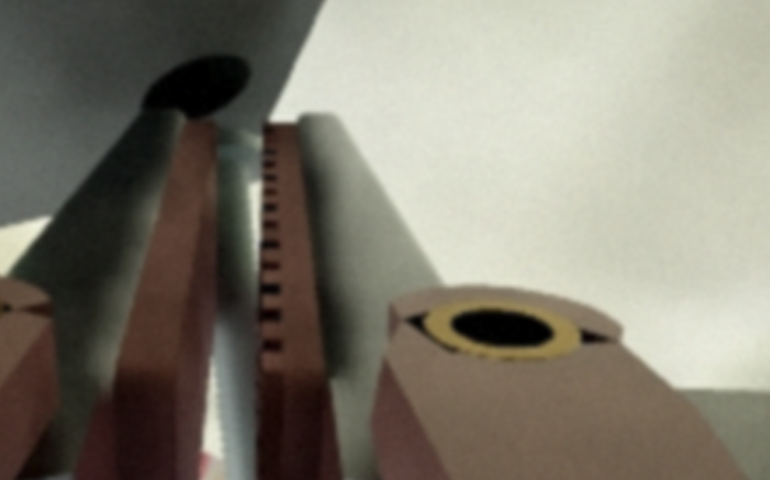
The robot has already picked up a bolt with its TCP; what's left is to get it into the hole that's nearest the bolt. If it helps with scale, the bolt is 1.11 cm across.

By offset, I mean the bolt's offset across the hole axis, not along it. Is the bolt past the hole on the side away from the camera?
Yes
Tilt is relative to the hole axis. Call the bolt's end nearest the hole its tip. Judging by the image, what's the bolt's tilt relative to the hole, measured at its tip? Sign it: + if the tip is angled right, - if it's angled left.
15°
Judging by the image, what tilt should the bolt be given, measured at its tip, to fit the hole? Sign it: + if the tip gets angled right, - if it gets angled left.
-15°
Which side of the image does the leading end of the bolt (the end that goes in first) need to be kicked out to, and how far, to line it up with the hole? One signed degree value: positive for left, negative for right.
15°
